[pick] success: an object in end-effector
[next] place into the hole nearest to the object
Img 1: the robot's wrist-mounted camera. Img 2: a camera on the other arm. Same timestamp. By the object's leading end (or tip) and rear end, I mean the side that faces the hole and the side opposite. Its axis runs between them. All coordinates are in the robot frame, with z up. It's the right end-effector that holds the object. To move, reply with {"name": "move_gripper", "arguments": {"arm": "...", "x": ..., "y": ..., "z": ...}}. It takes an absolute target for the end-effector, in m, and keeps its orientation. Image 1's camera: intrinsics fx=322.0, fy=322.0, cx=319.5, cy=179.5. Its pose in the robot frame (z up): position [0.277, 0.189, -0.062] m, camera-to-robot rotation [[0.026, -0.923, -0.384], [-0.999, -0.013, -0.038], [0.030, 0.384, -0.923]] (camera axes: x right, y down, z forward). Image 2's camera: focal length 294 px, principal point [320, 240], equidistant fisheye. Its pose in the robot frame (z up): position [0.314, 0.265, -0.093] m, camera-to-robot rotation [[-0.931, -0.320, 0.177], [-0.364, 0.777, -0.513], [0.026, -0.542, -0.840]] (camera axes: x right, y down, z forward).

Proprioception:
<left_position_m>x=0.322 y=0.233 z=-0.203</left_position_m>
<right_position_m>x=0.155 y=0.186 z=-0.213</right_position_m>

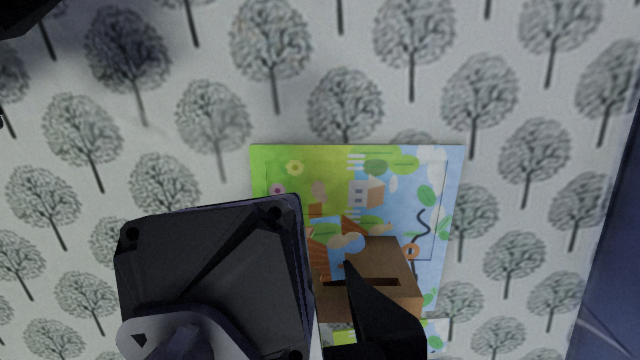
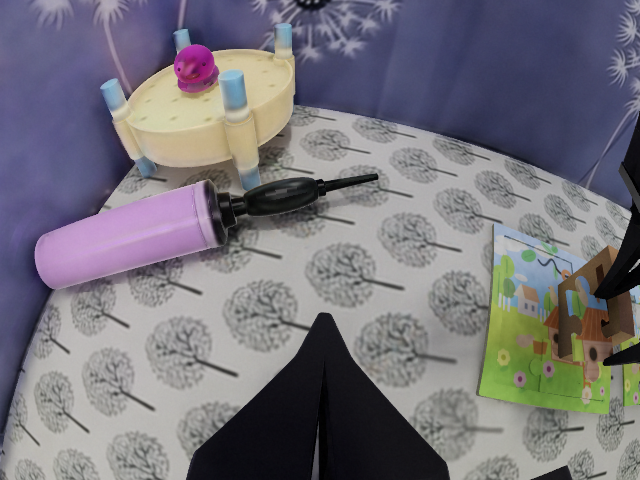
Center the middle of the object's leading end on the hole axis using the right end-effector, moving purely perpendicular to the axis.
{"name": "move_gripper", "arguments": {"arm": "right", "x": 0.155, "y": 0.155, "z": -0.221}}
